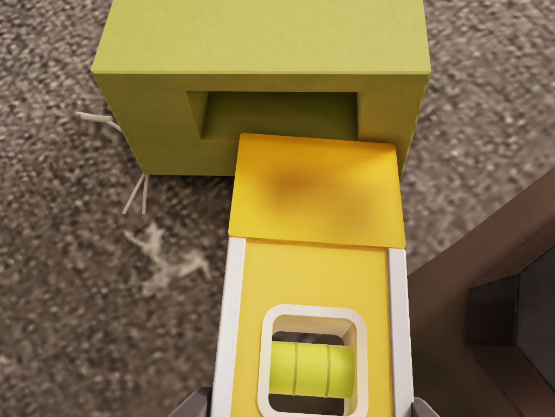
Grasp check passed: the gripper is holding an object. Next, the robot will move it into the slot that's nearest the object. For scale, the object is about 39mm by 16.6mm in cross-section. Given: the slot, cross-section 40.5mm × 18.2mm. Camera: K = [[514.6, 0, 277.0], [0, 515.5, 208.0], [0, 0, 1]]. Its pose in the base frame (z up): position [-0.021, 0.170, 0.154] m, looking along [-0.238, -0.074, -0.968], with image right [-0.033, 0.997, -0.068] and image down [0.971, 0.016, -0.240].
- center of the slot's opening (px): (276, 117)
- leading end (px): (316, 146)
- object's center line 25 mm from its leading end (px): (313, 235)
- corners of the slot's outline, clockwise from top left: (185, 91), (364, 92), (358, 141), (200, 139)
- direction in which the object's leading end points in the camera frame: [0.06, -0.90, 0.44]
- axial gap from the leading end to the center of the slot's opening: 0.6 mm
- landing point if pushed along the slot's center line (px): (316, 144)
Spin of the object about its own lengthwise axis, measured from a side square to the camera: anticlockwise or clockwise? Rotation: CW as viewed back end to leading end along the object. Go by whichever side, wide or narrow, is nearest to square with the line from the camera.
clockwise
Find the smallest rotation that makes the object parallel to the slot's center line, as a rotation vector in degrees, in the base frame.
[0, -3, 0]
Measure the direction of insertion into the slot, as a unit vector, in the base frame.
[-0.96, 0.01, -0.27]
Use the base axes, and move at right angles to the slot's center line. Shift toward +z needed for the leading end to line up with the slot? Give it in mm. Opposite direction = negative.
+10.2
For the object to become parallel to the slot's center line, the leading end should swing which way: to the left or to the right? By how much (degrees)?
0°
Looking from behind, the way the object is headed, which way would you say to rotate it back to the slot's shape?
Counterclockwise.
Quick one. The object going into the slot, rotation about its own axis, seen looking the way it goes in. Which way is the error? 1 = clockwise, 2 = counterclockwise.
1
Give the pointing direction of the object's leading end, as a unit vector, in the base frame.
[-0.98, 0.01, -0.21]
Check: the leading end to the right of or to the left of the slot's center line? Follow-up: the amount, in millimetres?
10.3 mm right
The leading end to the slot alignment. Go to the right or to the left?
left
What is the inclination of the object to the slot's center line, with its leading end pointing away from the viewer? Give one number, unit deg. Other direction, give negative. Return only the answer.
-3
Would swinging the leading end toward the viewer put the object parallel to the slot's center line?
no
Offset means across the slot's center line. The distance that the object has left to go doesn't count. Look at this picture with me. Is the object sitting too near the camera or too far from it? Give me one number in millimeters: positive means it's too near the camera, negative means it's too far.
-10.0 mm
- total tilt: 3°
